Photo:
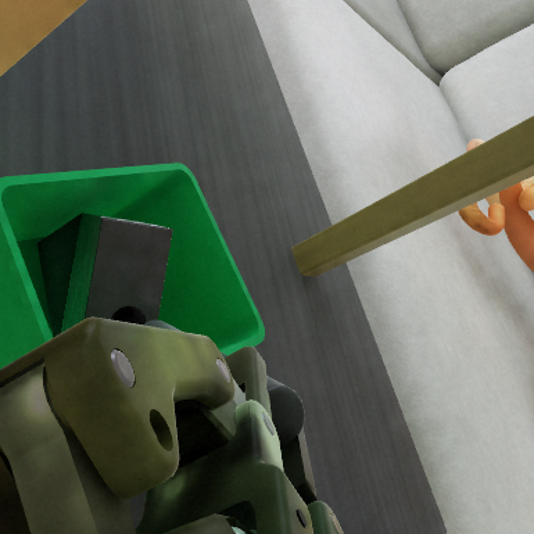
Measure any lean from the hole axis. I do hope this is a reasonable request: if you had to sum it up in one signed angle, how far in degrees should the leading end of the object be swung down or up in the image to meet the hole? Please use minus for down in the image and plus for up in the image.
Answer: +2°
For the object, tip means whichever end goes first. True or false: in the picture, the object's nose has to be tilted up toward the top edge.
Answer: True
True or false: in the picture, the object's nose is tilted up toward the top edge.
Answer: False
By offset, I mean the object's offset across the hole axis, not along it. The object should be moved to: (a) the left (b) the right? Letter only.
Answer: a
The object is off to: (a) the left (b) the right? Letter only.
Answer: b
